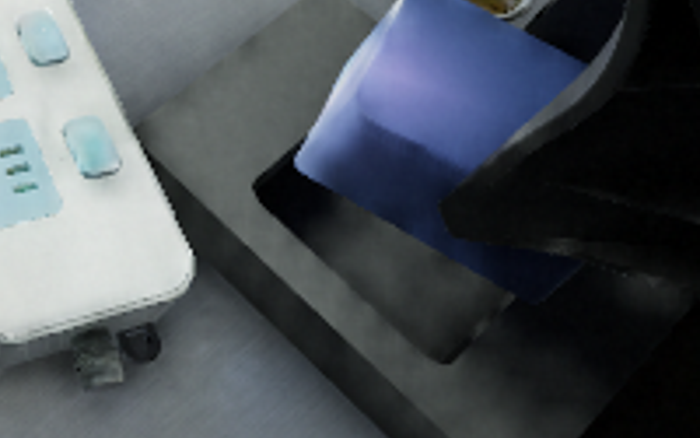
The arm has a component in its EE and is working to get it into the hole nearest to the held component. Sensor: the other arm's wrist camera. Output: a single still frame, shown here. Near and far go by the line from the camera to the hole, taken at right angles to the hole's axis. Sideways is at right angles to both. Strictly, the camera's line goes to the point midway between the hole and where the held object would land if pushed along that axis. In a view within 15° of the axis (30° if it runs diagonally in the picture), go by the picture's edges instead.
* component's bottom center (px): (439, 170)
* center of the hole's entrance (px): (399, 220)
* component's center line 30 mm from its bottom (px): (496, 111)
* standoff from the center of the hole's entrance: 23 mm
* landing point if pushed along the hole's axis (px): (403, 206)
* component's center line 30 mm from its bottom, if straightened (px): (491, 118)
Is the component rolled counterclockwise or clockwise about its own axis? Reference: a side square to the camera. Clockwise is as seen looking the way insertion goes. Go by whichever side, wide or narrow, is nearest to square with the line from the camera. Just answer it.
counterclockwise
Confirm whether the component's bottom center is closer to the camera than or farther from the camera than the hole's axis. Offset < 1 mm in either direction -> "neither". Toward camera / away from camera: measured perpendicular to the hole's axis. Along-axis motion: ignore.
farther
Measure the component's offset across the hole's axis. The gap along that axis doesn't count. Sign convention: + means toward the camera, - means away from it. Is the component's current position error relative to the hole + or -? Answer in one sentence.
The error is -.
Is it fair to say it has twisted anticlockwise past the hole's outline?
Yes
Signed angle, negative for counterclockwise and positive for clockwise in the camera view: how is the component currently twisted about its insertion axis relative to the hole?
-16°
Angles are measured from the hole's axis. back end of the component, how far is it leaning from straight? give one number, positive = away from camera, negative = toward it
+5°
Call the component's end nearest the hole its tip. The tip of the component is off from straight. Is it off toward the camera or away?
toward
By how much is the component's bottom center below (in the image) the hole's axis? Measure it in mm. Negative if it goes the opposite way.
-2
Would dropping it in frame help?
Yes
